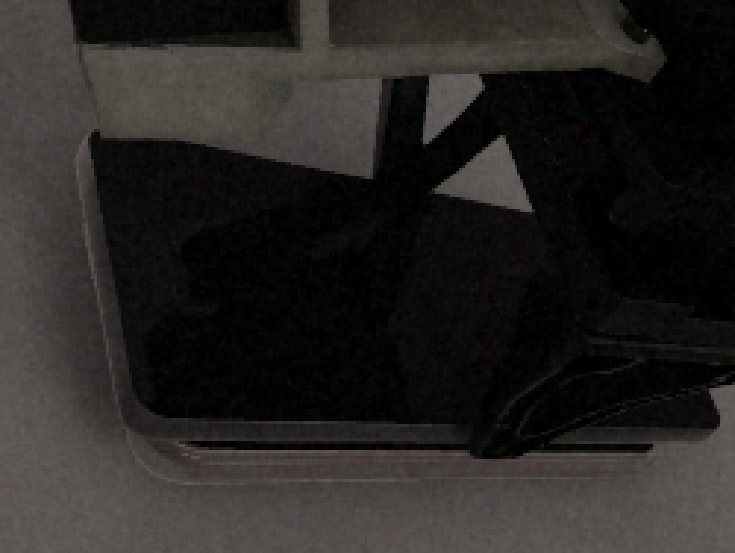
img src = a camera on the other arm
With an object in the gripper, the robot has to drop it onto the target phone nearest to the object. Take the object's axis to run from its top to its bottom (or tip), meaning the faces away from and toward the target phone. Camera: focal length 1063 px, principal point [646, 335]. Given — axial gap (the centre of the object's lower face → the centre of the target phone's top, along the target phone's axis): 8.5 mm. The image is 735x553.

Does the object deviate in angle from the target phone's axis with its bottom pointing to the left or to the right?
Left
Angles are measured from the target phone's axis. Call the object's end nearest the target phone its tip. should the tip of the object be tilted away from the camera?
no
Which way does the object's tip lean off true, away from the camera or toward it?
Away
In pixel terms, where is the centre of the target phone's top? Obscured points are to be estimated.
[421, 338]
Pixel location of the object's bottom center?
[440, 319]
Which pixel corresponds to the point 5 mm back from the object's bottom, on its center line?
[450, 308]
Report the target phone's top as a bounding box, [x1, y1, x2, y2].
[99, 186, 667, 455]
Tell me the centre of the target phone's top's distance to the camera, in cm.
28.3 cm
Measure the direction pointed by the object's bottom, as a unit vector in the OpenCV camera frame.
[-0.62, 0.57, 0.54]
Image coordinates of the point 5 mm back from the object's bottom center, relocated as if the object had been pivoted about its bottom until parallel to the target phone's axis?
[450, 307]
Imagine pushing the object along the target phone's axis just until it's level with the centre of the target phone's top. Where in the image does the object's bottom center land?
[423, 340]
